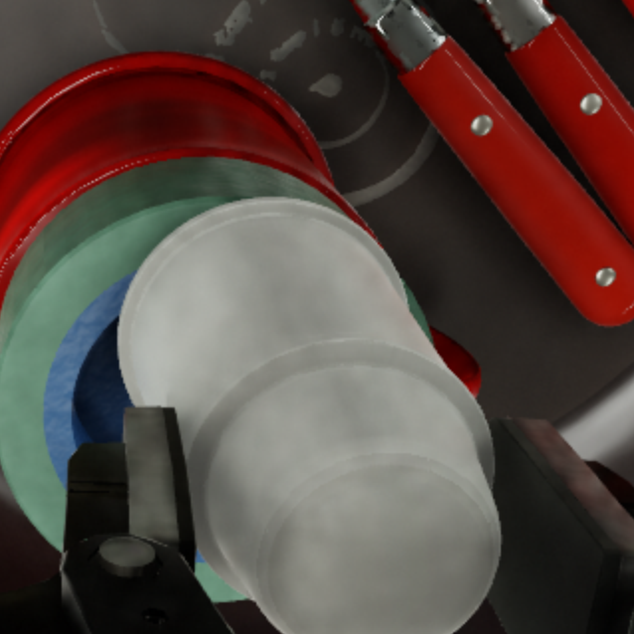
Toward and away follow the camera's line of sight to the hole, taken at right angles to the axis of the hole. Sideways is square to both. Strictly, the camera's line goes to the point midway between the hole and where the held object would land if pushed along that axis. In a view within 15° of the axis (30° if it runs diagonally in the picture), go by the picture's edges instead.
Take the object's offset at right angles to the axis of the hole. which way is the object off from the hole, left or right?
right
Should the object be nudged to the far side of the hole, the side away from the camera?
Yes
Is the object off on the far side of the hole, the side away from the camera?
No
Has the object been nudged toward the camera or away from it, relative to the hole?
Toward it
